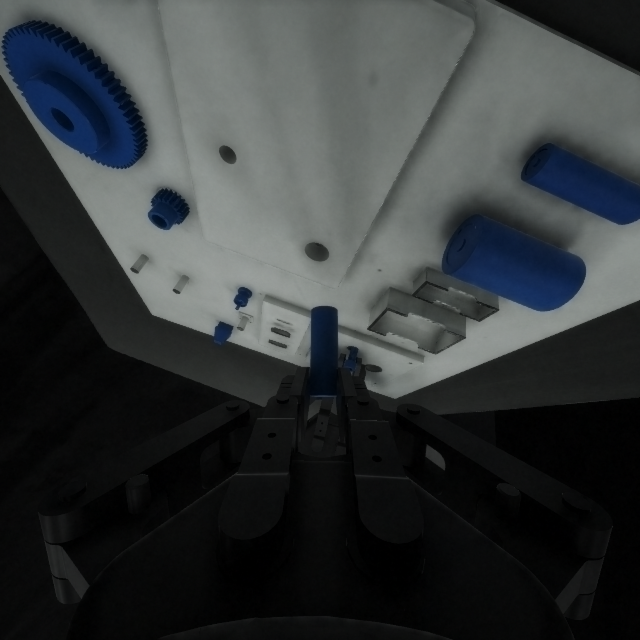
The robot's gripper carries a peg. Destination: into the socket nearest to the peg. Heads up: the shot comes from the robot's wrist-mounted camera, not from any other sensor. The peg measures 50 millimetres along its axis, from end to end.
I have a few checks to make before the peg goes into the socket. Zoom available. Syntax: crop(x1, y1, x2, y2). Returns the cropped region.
crop(200, 220, 400, 420)
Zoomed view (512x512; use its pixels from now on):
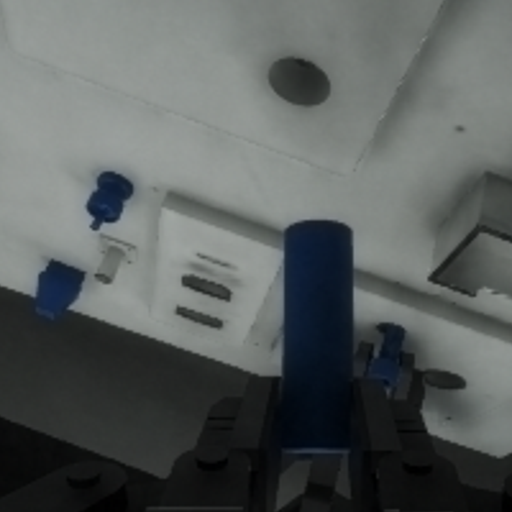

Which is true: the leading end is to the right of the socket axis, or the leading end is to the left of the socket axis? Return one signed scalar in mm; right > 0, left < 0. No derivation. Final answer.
16.2

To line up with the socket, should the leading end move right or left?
Left

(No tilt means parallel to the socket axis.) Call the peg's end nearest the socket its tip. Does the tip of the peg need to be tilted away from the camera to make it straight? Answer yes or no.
yes

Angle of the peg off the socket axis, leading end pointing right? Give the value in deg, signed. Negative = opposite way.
-16

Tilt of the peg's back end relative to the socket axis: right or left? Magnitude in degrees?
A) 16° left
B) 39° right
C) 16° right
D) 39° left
C

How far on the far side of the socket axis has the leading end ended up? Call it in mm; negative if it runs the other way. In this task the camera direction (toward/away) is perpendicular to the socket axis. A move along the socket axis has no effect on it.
1.9

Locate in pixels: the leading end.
(318,230)

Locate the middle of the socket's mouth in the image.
(299,83)

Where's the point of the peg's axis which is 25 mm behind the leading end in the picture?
(317,335)

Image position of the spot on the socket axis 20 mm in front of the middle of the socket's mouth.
(277,141)

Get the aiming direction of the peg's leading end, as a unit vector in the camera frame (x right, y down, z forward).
[0.01, -0.96, 0.28]

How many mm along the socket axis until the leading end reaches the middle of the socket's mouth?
39.1 mm

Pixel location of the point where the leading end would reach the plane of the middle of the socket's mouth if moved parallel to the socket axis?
(356,108)

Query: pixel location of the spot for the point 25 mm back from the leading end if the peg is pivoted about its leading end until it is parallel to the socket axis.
(289,323)
